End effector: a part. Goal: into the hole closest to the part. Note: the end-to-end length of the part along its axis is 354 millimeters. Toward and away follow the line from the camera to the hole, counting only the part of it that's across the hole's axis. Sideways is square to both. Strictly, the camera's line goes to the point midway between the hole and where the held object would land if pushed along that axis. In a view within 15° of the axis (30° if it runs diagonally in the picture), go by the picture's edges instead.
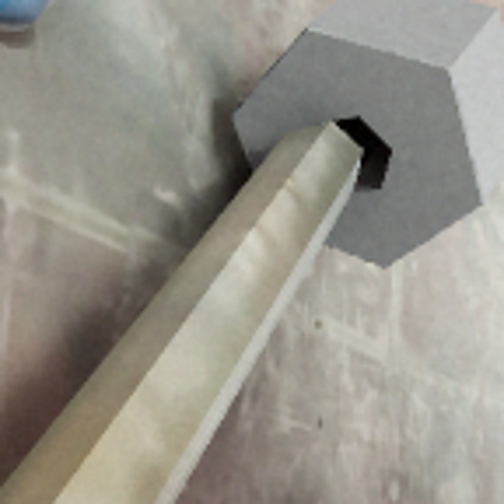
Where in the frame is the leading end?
[323, 156]

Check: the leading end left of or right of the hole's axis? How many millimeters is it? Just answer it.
4.8 mm left

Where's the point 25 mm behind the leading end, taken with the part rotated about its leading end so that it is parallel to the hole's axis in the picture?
[279, 206]

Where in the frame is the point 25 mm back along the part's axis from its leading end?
[292, 202]

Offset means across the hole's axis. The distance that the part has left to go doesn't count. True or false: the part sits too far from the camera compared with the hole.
True

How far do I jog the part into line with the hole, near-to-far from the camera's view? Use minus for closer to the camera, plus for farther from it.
-2.4 mm

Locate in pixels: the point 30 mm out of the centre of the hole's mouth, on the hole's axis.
[297, 217]

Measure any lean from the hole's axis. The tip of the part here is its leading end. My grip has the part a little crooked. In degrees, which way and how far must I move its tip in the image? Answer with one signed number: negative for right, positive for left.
-4.0°

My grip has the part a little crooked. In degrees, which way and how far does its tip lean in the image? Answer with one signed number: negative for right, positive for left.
4.0°

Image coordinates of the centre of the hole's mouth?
[348, 156]

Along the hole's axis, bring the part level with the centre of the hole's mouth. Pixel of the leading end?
[328, 151]

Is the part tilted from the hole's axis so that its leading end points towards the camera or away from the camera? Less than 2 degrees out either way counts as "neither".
away

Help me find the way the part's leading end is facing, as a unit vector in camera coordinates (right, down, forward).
[0.46, -0.54, 0.71]

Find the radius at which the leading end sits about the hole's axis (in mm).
5.3
